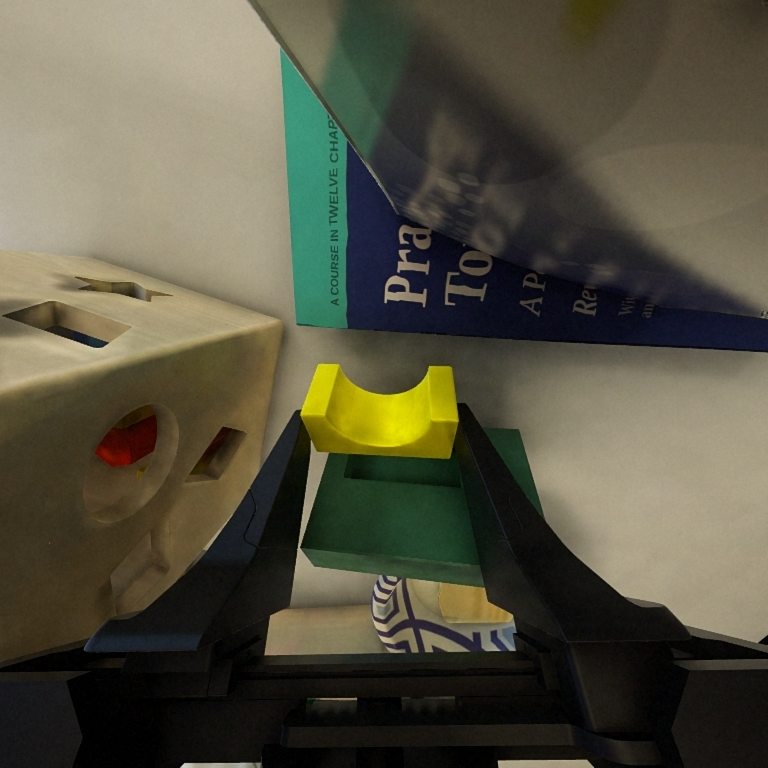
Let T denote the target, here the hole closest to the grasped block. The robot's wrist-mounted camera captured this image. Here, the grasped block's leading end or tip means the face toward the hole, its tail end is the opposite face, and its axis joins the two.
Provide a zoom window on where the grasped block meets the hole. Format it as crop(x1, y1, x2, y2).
crop(200, 340, 510, 650)
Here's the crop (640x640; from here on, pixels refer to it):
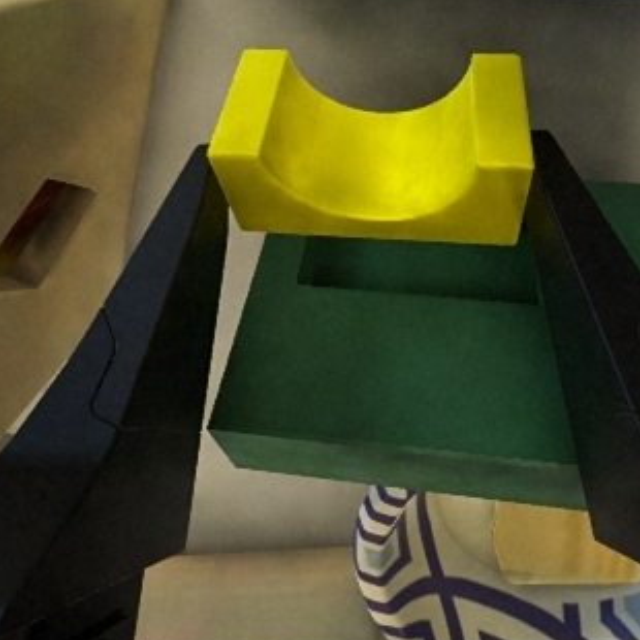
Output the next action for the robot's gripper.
Tilt the grasped block's tail end 4° away from the camera, pivoting on its leading end. Move the grasped block 9.9 mm right. Then push it straight in.
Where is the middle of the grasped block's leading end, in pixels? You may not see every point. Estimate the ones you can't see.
x=380, y=183
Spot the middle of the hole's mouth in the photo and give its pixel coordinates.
x=423, y=238
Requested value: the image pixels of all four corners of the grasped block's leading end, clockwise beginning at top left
x=268, y=129, x=507, y=137, x=516, y=247, x=238, y=233
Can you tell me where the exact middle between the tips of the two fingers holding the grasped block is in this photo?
x=364, y=147
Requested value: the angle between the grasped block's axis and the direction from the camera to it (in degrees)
35°
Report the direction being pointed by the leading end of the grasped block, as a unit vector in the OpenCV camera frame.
[0.05, 0.69, 0.72]
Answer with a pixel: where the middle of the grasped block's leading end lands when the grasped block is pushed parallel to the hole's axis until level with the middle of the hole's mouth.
x=386, y=242
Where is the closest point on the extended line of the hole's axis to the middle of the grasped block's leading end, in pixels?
x=423, y=178
